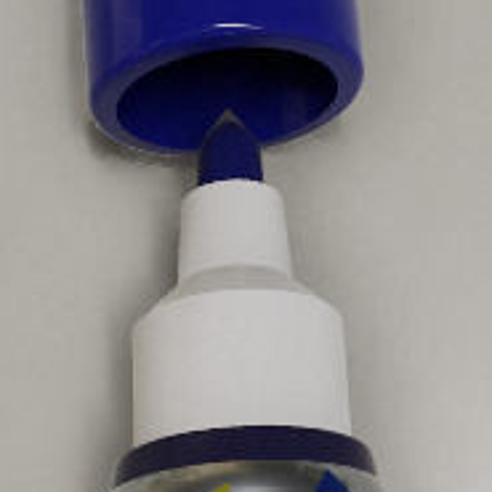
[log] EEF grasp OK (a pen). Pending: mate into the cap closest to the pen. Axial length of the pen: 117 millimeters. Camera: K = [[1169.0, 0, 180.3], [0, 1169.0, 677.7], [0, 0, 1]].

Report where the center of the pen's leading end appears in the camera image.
(227, 107)
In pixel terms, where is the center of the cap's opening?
(226, 103)
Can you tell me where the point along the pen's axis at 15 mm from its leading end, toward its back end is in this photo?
(236, 317)
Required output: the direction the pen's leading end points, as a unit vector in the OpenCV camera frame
[-0.04, -1.00, 0.07]
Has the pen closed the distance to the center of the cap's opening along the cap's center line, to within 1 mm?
yes
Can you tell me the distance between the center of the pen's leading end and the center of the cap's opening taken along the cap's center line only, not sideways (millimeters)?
0.2
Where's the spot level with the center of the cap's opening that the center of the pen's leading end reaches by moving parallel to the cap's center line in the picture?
(227, 104)
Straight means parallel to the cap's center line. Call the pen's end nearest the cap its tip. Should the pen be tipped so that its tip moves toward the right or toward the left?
Its tip should move toward the left.
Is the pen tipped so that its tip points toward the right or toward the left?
Its tip points toward the right.
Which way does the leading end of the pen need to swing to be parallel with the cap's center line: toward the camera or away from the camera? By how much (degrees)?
7 degrees toward
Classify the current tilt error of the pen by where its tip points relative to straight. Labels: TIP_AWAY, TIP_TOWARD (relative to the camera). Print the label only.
TIP_AWAY
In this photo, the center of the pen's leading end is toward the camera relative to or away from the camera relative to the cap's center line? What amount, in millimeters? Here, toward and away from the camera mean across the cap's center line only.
0.2 mm away
